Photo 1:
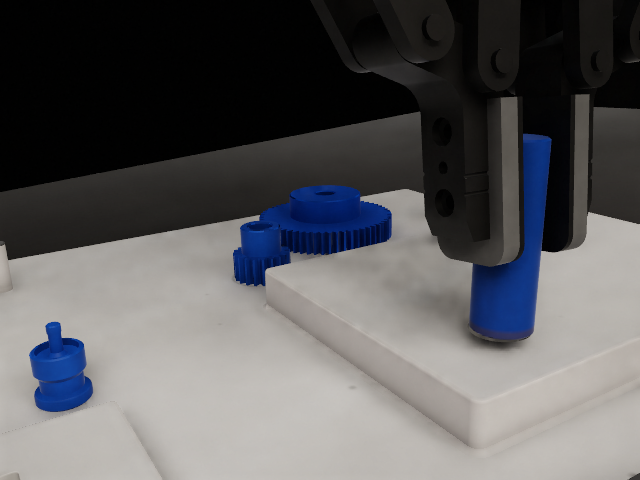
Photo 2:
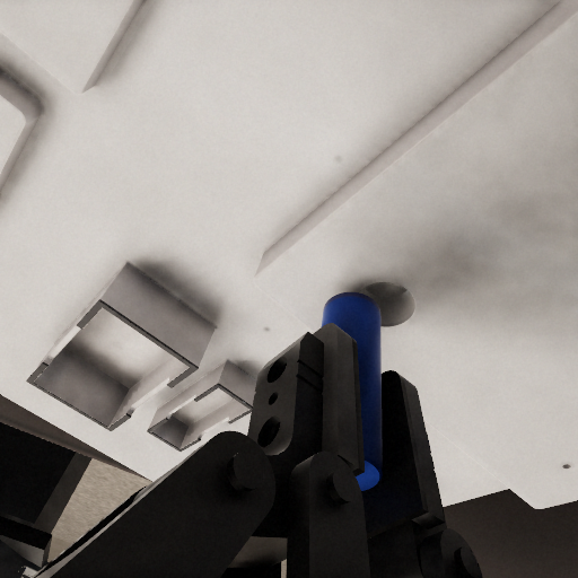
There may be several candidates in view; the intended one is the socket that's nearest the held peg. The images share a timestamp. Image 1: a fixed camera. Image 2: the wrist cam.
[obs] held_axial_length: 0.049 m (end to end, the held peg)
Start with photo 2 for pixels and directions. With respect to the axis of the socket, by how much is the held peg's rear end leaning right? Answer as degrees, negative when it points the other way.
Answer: 3

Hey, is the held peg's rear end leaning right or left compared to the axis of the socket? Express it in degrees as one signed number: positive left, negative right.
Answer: -3

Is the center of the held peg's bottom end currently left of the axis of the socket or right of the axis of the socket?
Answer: Left

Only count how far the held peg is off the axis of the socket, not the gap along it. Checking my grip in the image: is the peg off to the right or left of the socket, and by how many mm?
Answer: Left, 9.1 mm
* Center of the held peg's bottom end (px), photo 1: [500, 328]
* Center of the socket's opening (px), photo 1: [499, 327]
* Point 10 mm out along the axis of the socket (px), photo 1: [501, 293]
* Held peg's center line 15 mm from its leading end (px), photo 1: [505, 272]
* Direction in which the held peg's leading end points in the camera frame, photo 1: [0.00, 0.97, 0.26]
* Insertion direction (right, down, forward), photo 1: [0.03, 0.95, 0.30]
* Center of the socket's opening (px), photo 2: [384, 305]
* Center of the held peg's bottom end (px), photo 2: [351, 312]
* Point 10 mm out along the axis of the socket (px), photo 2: [383, 329]
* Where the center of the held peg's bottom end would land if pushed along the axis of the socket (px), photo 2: [352, 302]
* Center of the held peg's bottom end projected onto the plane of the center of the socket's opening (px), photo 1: [500, 342]
